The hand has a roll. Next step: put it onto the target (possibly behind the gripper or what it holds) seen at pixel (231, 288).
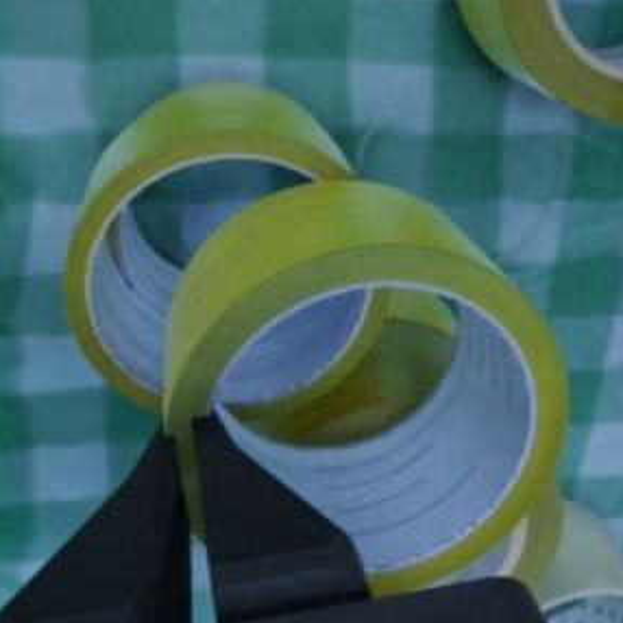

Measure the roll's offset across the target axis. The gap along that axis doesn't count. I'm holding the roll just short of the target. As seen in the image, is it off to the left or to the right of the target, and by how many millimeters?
To the right, 23 mm

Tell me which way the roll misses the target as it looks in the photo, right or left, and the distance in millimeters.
Right, 23 millimeters

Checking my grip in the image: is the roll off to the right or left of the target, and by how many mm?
Right, 23 mm

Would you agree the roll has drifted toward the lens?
No

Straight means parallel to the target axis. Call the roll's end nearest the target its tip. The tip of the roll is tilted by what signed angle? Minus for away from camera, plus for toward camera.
-3°

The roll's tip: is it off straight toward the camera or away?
Away, by 3°.

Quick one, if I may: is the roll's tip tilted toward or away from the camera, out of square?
Away
